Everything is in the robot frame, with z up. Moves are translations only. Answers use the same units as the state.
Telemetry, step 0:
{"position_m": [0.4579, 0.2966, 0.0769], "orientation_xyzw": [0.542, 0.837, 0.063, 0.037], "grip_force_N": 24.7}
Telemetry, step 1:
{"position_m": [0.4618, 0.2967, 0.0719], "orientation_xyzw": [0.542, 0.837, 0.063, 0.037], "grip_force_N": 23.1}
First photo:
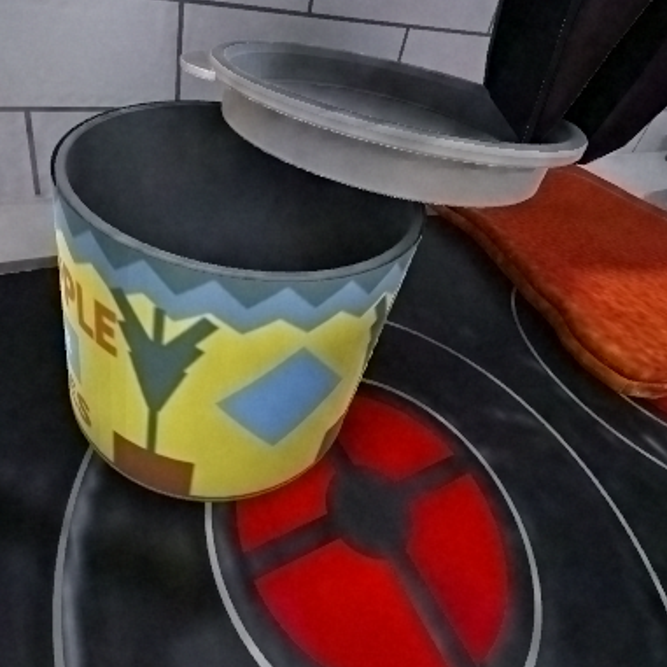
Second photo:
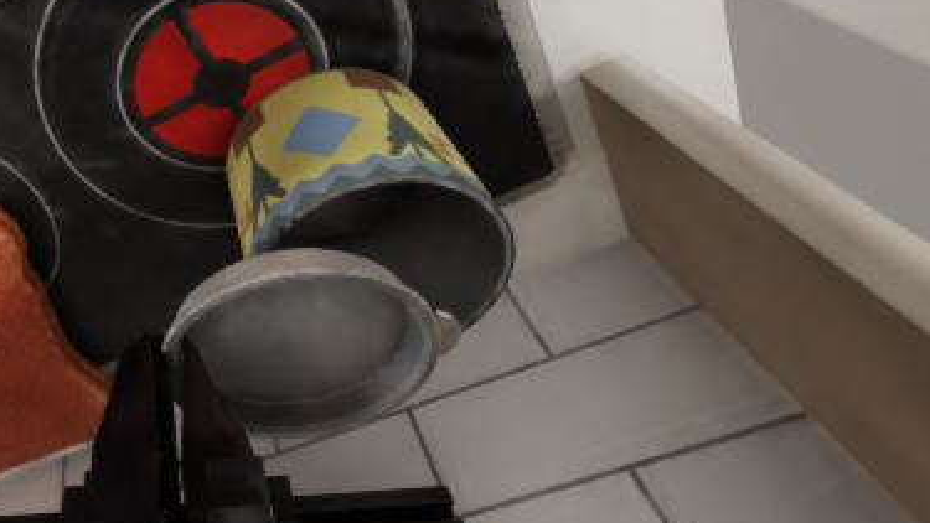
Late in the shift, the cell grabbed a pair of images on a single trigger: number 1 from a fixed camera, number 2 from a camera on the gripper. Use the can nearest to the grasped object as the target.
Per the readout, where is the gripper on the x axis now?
0.4618 m
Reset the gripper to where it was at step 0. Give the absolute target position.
[0.4579, 0.2966, 0.0769]
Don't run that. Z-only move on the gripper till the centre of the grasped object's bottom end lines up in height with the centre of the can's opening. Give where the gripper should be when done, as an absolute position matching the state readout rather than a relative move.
[0.4618, 0.2967, 0.0659]
